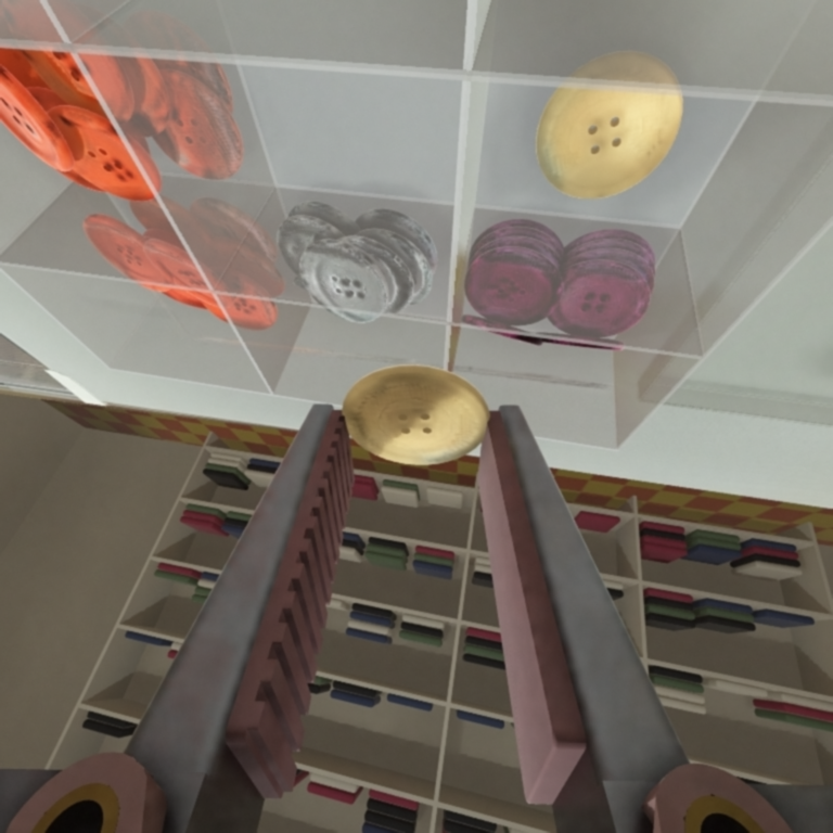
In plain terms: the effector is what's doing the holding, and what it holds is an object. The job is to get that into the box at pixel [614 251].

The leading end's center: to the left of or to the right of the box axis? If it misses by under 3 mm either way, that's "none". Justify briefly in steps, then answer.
Leading end at (416, 414), box at (614, 251)
Gap along the axis ≈ 24.8 mm
Pushed straight in, it lands at (436, 324)
Its miss has a component of 165.3 px to the left
Scale that way ≈ 4.98 px/mm
Offset = 165.3 / 4.98 = 33.2 mm
Answer: Left
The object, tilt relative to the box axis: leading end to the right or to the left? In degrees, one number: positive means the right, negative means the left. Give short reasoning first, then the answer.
Leading end at (416, 414)
10 mm back along its center line: (412, 454)
If it were straight, that would be at (406, 458)
The difference has a component of 7.2 px to the right
At about 5.08 px/mm, that's 7.2 / 5.08 = 1.4 mm
Its rear end leans asin(1.4 / 10) = 8° that way, so its leading end points to the left
Answer: -8
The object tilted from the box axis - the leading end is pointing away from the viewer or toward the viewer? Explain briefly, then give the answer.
If it were straight, the object would be seen about 61° from end-on
It's seen about 51° from end-on
Its rear end leans 61 - 51 = 10° toward the viewer, so its leading end points away from the viewer
Answer: Away
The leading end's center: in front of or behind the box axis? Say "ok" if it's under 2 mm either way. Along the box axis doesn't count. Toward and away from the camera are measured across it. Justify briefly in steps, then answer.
Leading end at (416, 414), box at (614, 251)
Gap along the axis ≈ 24.8 mm
Pushed straight in, it lands at (436, 324)
Its miss has a component of 81.1 px away from the viewer
Scale that way ≈ 3.72 px/mm
Offset = 81.1 / 3.72 = 21.8 mm
Answer: Behind
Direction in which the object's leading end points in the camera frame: [0.07, -0.77, 0.63]
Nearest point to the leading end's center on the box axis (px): (620, 363)
